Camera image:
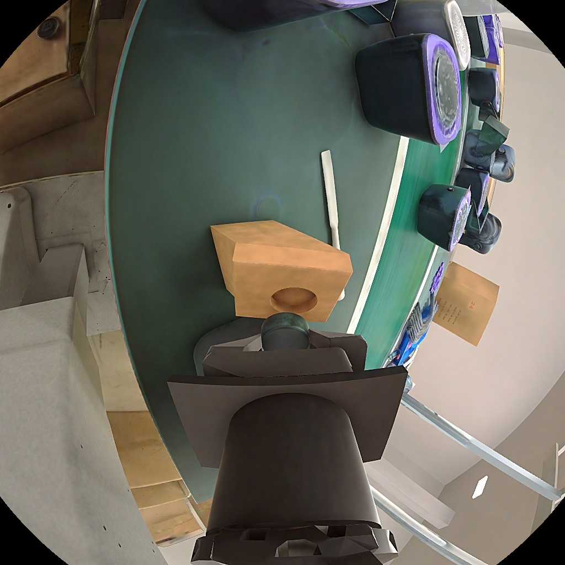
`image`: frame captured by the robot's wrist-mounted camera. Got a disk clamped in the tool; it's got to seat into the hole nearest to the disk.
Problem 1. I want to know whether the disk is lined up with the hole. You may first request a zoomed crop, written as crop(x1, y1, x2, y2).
crop(240, 270, 340, 370)
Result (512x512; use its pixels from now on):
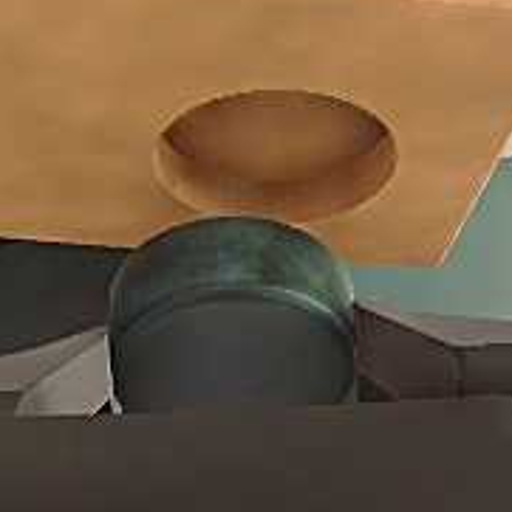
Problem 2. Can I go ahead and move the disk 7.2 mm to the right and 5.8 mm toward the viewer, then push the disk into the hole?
No. Swing the disk's rear end 16 deg away from the viewer, pivoting on its leading end. Then make that move, and push it straight in.
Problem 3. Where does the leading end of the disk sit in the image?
(231, 303)
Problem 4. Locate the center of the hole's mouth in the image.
(275, 162)
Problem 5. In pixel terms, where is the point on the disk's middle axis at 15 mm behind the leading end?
(233, 375)
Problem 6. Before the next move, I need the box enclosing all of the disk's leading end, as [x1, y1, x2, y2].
[110, 215, 352, 380]
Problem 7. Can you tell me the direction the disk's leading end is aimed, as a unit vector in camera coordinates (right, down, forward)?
[-0.01, -0.58, 0.81]
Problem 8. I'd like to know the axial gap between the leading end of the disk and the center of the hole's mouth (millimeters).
23.0 mm
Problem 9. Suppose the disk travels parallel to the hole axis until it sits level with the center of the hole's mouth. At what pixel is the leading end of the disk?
(232, 181)
